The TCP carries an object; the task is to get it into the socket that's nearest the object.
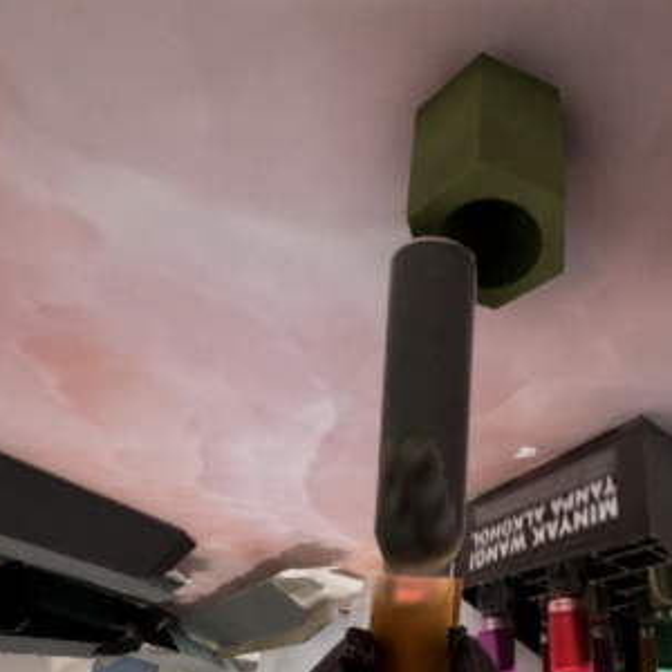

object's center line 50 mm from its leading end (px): (418, 526)
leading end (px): (433, 260)
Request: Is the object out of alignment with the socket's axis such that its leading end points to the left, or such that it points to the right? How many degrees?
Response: right, 0.8°
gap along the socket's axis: 4.8 mm
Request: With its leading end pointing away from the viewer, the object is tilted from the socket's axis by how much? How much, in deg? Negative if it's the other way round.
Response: -19.5
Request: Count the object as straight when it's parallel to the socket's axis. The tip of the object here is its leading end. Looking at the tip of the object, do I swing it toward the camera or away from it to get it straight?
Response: Away
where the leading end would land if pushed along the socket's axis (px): (435, 241)
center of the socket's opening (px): (488, 247)
